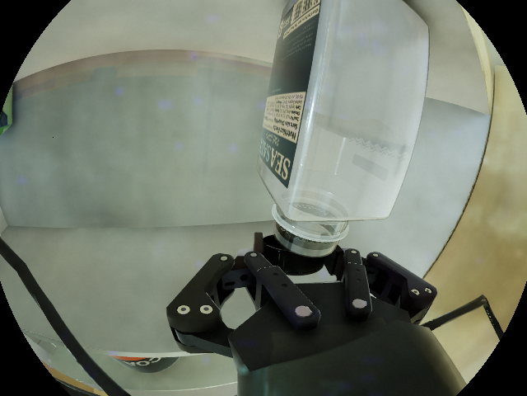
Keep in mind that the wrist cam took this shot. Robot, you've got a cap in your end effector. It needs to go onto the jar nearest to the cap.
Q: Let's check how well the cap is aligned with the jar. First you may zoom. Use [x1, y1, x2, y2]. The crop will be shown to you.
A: [240, 160, 350, 270]
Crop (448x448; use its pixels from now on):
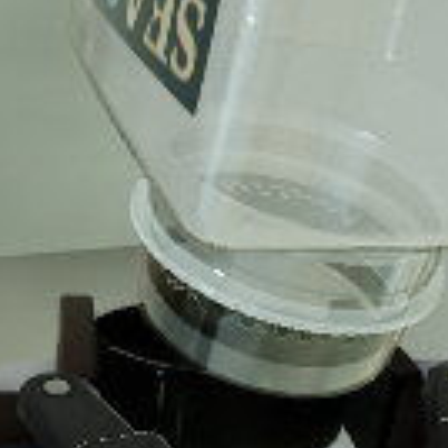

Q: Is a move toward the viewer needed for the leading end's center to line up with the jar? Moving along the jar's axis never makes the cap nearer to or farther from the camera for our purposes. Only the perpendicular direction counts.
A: yes

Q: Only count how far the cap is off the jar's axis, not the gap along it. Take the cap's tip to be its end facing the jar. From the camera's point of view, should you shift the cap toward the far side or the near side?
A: The near side

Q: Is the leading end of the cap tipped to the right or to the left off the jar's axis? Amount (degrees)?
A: left, 12 degrees

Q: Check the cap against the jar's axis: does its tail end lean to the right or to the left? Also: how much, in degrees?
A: right, 12 degrees

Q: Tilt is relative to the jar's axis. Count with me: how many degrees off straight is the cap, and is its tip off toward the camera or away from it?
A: 19 degrees, away from the camera.

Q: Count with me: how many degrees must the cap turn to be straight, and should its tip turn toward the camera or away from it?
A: 19 degrees, toward the camera.
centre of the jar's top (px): (266, 305)
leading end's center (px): (221, 331)
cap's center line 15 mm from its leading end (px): (215, 399)
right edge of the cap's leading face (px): (352, 342)
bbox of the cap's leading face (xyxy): [89, 299, 352, 375]
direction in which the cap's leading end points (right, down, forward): [0.05, -1.00, -0.06]

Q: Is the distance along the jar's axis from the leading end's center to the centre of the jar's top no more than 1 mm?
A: no
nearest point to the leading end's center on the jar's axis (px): (241, 379)
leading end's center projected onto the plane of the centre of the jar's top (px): (242, 260)
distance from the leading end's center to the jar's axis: 15 mm
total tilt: 23 degrees
